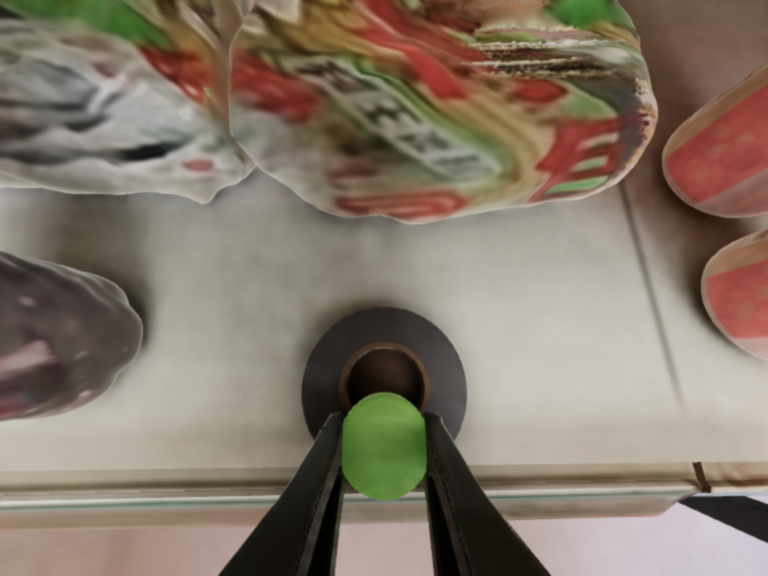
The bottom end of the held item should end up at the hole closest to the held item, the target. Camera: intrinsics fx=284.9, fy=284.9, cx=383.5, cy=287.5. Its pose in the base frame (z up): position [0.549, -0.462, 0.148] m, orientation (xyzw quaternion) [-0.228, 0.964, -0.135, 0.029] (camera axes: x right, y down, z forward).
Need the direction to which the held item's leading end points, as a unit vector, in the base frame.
[-0.02, 0.04, -1.00]
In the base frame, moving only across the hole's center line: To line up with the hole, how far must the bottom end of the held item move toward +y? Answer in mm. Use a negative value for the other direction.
-14
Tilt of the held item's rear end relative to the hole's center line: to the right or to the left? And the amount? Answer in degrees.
0°
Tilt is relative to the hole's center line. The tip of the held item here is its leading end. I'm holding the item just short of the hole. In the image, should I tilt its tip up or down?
Up
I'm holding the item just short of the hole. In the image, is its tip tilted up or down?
Down
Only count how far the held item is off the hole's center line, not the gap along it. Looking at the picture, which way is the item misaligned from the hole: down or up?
Down
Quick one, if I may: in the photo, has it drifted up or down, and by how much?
Down, 16 mm
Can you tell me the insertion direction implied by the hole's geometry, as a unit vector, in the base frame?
[0.00, 0.00, -1.00]
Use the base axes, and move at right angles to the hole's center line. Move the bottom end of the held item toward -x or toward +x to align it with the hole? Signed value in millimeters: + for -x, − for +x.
-7
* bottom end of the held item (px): (384, 435)
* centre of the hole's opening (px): (384, 387)
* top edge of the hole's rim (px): (384, 346)
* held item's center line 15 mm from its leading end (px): (384, 443)
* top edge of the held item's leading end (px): (384, 392)
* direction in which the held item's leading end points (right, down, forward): [0.00, 0.32, 0.95]
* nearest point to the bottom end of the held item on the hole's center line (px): (384, 388)
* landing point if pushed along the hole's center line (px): (384, 432)
